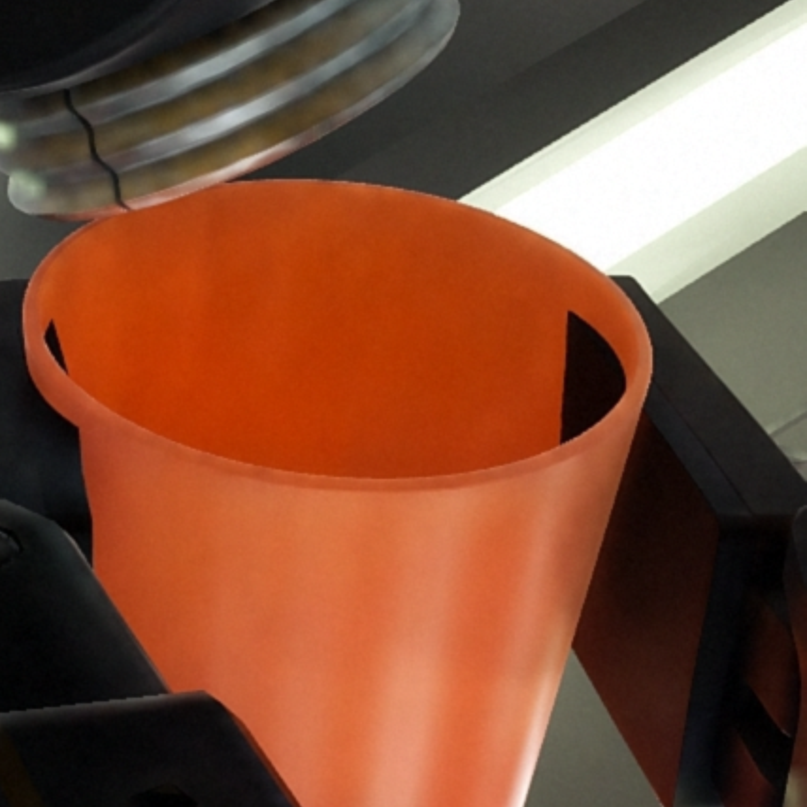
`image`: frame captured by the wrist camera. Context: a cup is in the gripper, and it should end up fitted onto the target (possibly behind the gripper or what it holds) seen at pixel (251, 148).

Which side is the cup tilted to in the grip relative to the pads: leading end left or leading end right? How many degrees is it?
1° left
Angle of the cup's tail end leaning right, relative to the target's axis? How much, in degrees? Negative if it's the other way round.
-25
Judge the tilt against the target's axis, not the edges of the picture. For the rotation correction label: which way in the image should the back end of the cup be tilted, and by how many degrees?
Right, 25°
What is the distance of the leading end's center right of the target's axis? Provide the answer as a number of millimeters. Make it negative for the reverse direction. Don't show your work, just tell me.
0.6
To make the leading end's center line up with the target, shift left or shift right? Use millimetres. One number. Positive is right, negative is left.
-0.6
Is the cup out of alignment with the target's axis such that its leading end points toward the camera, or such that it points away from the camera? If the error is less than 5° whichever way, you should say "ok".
toward
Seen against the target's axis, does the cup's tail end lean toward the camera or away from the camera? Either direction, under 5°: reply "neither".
away
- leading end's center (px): (332, 308)
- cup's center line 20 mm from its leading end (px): (309, 559)
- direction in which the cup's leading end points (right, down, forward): [-0.03, -0.88, -0.48]
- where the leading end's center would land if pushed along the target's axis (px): (259, 144)
